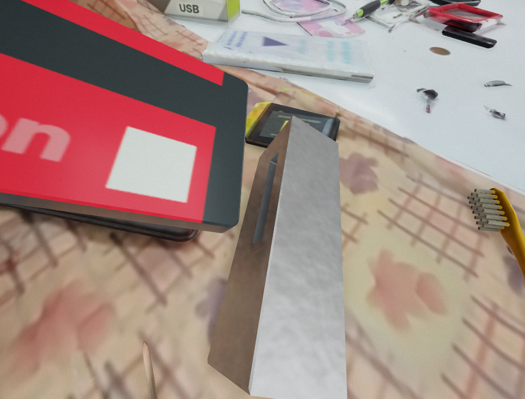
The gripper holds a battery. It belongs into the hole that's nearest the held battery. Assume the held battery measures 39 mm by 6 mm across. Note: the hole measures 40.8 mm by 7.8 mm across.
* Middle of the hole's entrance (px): (266, 192)
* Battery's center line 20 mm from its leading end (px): (146, 120)

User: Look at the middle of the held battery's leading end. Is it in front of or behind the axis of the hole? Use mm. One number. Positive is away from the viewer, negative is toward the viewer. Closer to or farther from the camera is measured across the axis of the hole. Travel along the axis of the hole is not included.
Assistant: -27.1

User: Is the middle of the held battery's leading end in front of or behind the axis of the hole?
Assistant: In front

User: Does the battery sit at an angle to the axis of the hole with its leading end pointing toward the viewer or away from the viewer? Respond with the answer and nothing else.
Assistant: Away

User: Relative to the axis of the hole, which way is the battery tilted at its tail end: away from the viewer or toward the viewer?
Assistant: Toward

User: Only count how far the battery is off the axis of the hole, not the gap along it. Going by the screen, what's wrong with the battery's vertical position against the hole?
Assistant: It's high

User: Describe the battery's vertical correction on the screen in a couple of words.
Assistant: Move it down
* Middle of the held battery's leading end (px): (240, 150)

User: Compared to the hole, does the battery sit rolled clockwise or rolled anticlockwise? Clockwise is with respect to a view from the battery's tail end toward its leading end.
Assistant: Clockwise

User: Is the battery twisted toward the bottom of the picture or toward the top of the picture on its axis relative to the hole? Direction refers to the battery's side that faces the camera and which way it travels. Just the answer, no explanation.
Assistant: Down
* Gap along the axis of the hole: 19.7 mm
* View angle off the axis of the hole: 71°
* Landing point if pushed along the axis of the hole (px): (307, 185)
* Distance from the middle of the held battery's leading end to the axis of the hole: 28.2 mm
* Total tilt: 13°
